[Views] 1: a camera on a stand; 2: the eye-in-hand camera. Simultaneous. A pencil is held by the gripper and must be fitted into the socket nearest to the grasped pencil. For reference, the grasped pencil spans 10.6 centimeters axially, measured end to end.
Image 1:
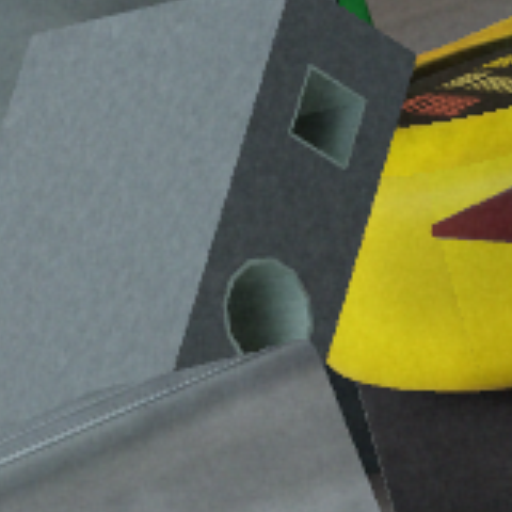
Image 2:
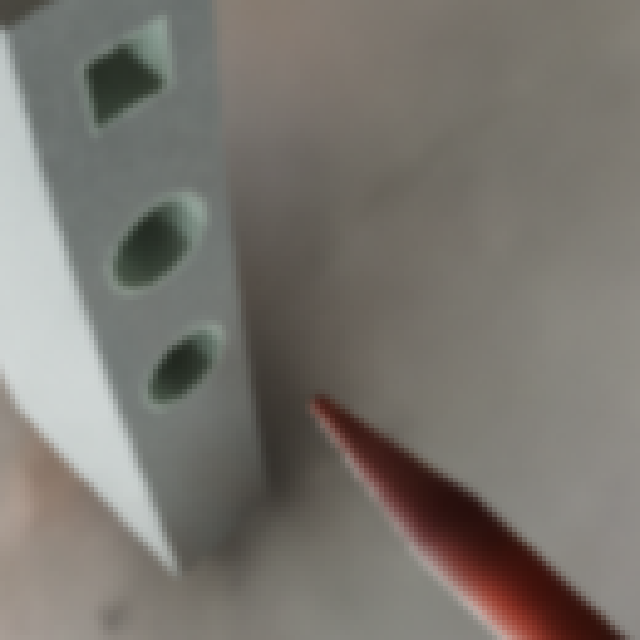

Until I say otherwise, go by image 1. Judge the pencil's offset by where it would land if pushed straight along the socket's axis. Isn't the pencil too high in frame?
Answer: Yes
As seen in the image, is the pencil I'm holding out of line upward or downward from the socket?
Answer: upward
